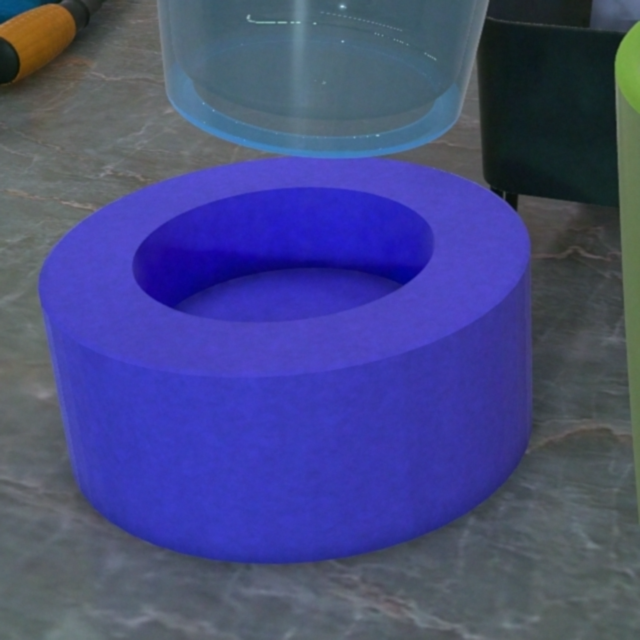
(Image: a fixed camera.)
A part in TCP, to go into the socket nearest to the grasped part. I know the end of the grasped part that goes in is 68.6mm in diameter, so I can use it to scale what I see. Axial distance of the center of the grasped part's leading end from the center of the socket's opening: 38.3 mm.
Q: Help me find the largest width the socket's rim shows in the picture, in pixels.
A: 304 px
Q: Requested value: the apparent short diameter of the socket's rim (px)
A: 132 px
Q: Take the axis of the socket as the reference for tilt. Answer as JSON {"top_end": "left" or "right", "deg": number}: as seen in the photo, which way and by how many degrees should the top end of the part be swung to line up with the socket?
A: {"top_end": "left", "deg": 9}
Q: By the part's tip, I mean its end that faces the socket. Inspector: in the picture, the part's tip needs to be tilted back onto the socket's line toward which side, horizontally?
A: Right
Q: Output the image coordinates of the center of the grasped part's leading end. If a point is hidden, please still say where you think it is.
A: (313,97)
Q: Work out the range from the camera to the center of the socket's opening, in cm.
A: 35.2 cm
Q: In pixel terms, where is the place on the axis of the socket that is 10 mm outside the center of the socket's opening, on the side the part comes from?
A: (279,209)
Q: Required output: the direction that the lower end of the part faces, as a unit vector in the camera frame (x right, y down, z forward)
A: [-0.07, 0.85, 0.52]
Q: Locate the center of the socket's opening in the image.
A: (283,248)
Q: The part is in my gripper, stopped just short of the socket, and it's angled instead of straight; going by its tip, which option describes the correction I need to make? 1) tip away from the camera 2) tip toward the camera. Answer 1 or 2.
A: 2
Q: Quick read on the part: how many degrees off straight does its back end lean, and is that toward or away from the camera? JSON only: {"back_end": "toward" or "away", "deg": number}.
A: {"back_end": "toward", "deg": 3}
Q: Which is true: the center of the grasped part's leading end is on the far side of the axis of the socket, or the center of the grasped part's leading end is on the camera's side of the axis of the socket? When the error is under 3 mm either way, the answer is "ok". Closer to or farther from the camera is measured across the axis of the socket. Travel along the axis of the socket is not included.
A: Camera's side
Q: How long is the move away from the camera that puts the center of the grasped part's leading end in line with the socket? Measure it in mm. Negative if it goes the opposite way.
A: 6
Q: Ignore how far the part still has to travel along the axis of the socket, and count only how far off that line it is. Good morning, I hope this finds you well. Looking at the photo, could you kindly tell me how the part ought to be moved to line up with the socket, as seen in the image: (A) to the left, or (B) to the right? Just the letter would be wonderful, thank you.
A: A
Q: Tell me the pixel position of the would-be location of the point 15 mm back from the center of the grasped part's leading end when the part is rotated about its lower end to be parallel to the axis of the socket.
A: (308,30)
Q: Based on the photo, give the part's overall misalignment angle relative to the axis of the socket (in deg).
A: 9°
